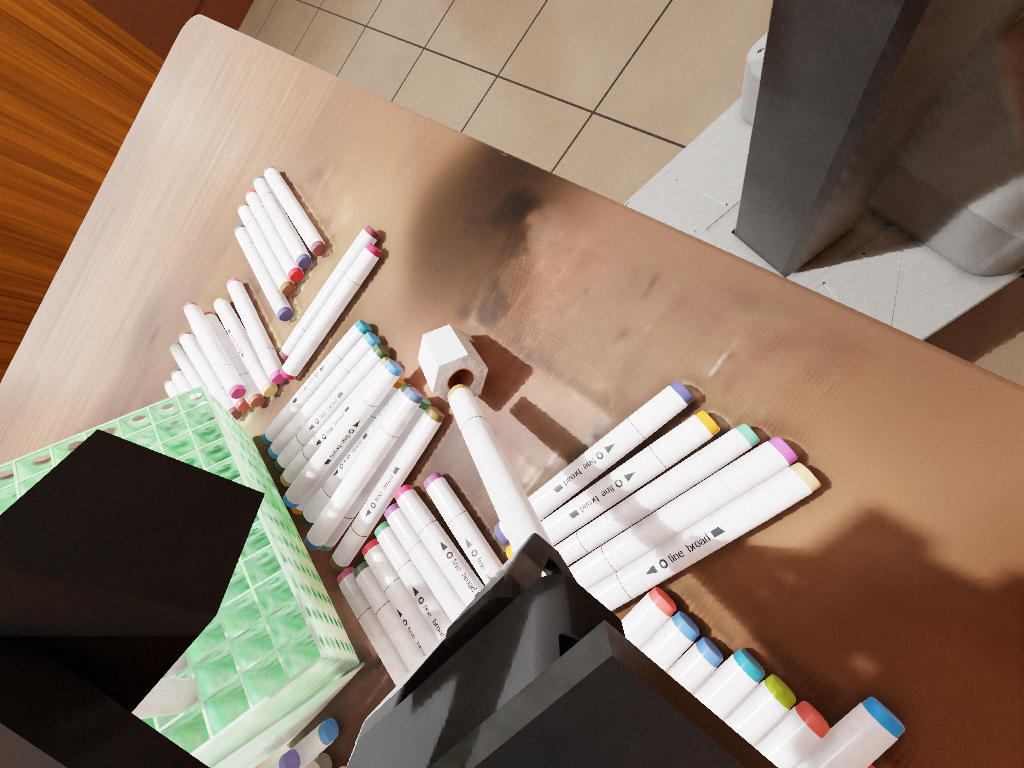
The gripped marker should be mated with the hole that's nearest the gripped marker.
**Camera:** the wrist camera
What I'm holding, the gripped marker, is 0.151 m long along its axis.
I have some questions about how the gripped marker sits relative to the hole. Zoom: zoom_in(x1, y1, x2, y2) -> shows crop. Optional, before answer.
zoom_in(400, 350, 500, 450)
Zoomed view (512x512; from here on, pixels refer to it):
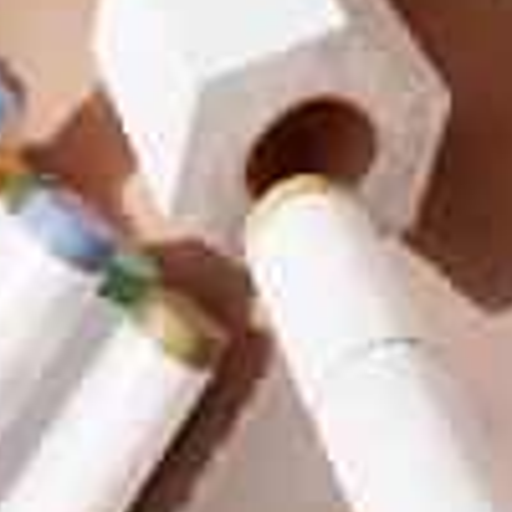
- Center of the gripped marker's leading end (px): x=294, y=218
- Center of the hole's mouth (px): x=311, y=158
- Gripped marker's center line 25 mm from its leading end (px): x=352, y=336
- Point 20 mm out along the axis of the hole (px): x=358, y=245
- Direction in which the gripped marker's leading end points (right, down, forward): [-0.37, -0.54, 0.75]
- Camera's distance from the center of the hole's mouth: 26.4 cm
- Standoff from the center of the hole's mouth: 5.0 mm
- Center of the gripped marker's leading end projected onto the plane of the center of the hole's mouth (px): x=284, y=197
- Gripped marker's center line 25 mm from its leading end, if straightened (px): x=354, y=334

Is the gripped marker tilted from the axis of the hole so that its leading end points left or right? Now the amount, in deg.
1° right

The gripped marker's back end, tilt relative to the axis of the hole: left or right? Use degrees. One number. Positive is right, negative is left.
-1

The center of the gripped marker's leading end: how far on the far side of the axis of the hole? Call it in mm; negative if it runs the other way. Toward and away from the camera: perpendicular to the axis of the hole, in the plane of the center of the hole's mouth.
+3.6

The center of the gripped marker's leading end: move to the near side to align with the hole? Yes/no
Yes

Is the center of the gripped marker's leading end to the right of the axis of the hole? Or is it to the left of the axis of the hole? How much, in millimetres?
5.4 mm left

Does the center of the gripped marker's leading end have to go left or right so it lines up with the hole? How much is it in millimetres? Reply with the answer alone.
5.4 mm right
